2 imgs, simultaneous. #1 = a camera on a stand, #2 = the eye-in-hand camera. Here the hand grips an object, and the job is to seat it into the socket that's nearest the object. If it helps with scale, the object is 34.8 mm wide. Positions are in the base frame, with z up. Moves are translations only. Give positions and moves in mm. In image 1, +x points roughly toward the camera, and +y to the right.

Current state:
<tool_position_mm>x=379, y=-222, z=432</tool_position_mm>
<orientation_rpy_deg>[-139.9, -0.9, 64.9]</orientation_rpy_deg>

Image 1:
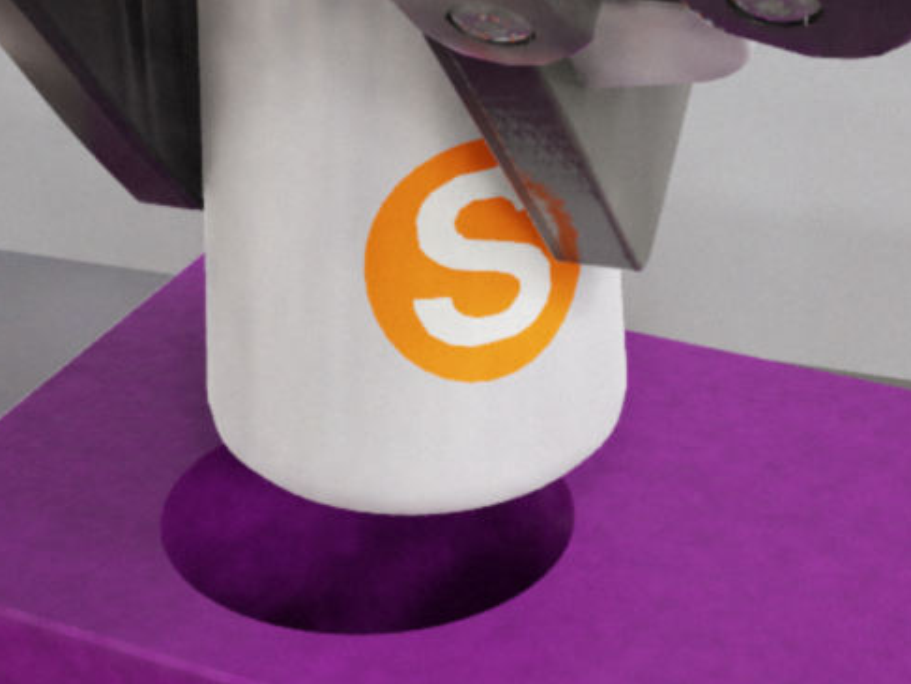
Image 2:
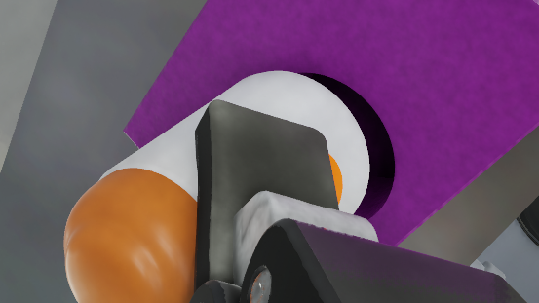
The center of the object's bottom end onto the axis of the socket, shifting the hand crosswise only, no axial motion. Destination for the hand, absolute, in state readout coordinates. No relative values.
x=379, y=-227, z=432
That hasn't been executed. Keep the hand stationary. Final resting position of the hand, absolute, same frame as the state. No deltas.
x=379, y=-222, z=432
